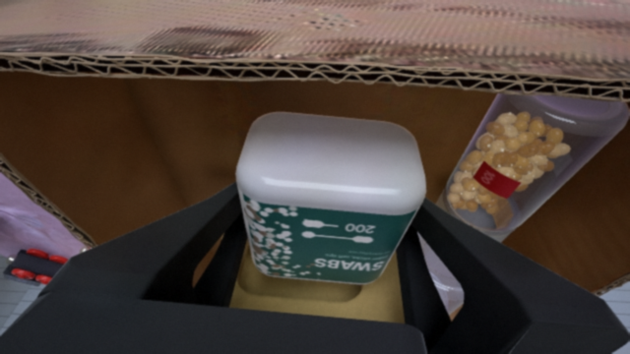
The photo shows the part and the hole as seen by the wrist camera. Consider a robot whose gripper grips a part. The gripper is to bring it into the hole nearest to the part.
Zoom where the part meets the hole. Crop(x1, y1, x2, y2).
crop(140, 54, 440, 354)
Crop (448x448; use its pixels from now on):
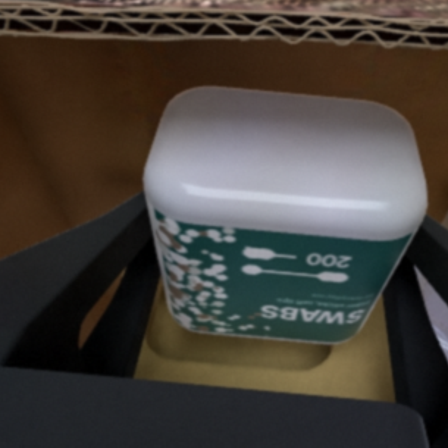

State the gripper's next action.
Swing the part's back end 3° to the left, pivoting on its leading end. Move the part 9 mm to the left and 4 mm nearer to the camera. Then slide it straight in.

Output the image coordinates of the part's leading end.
(267, 278)

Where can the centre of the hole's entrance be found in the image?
(241, 303)

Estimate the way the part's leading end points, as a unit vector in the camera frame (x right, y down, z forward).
[-0.07, 0.66, 0.75]

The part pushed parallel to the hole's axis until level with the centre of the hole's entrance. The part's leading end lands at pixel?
(267, 293)

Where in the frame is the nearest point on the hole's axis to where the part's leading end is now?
(240, 288)

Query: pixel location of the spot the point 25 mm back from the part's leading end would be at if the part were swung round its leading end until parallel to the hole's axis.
(269, 235)
